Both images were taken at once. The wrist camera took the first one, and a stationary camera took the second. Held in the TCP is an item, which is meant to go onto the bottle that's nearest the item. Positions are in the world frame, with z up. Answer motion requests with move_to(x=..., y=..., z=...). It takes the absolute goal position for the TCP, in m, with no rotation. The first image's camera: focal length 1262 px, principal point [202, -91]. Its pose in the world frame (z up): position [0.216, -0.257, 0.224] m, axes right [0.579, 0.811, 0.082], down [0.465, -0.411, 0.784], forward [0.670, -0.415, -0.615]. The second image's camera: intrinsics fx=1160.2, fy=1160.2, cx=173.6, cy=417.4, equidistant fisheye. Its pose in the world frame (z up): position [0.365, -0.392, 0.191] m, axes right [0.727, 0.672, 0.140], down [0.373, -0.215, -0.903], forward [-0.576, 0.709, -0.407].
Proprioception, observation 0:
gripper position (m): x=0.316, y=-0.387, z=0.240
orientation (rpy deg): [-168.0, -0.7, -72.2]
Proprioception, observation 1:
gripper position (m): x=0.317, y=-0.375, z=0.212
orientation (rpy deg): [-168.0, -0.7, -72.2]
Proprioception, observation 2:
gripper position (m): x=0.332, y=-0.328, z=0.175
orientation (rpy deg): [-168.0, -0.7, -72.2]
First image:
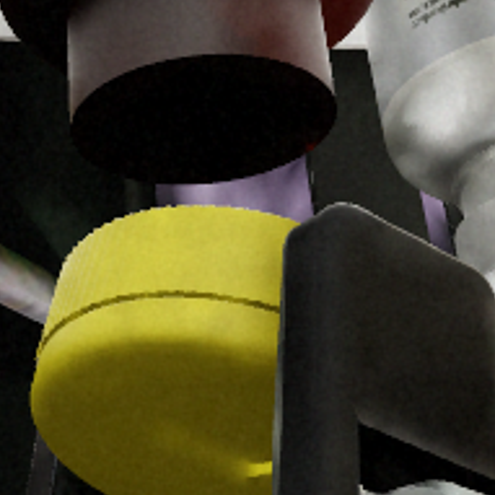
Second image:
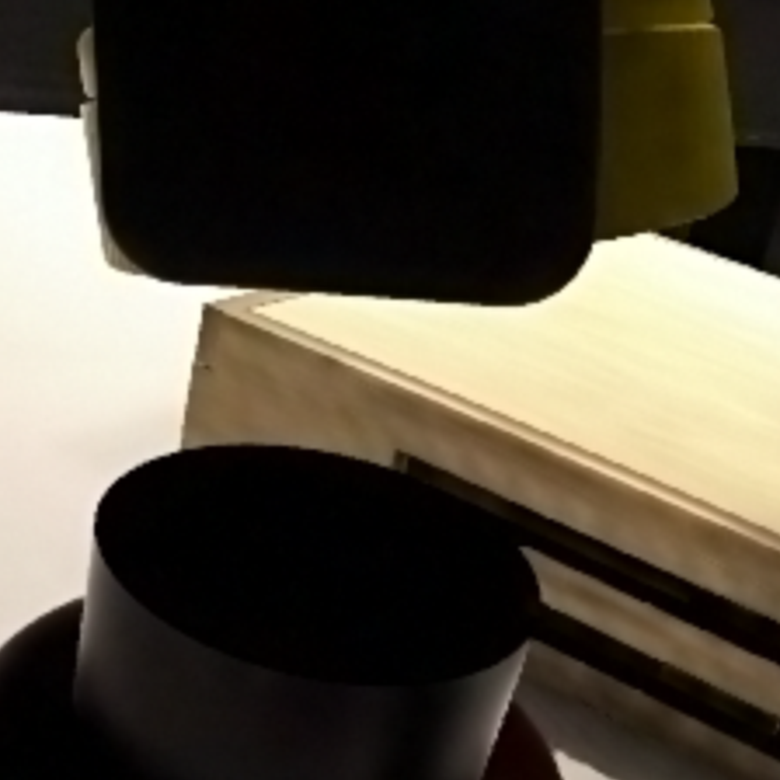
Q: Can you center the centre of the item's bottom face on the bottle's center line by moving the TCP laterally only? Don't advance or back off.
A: move_to(x=0.331, y=-0.330, z=0.175)

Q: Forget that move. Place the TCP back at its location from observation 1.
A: move_to(x=0.317, y=-0.375, z=0.212)

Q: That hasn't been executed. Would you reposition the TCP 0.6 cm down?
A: move_to(x=0.332, y=-0.328, z=0.169)
